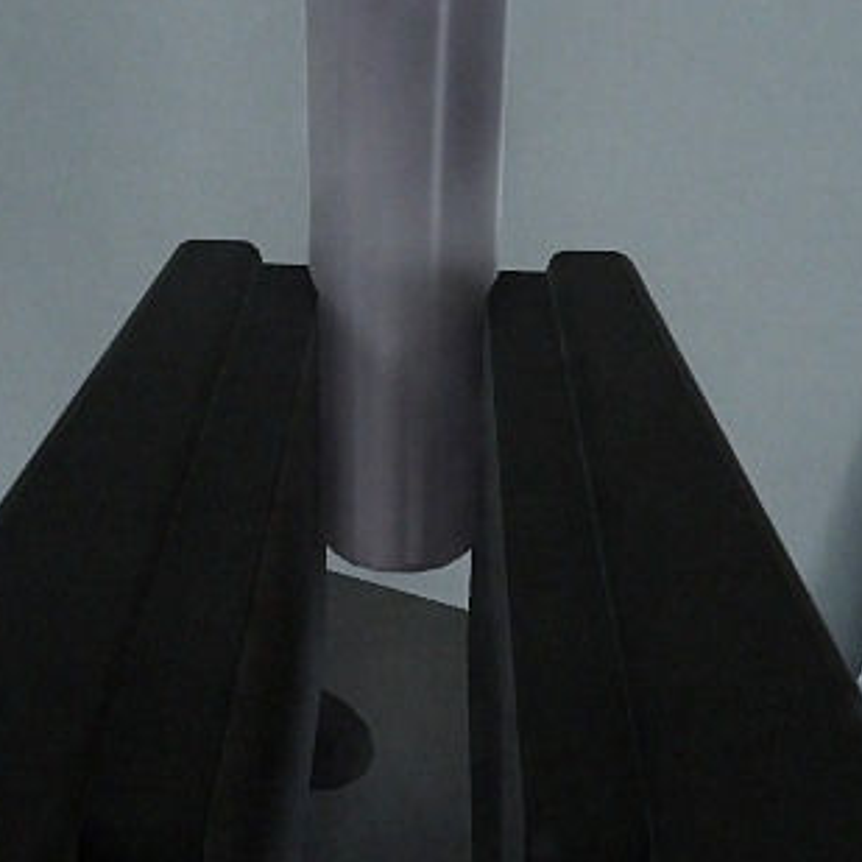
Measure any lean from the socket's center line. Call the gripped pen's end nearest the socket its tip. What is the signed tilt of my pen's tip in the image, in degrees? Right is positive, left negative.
17°
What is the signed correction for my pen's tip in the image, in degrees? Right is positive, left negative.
-17°
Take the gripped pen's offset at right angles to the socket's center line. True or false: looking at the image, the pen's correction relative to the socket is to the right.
False
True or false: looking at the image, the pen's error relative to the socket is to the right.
True
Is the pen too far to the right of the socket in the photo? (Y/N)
Y
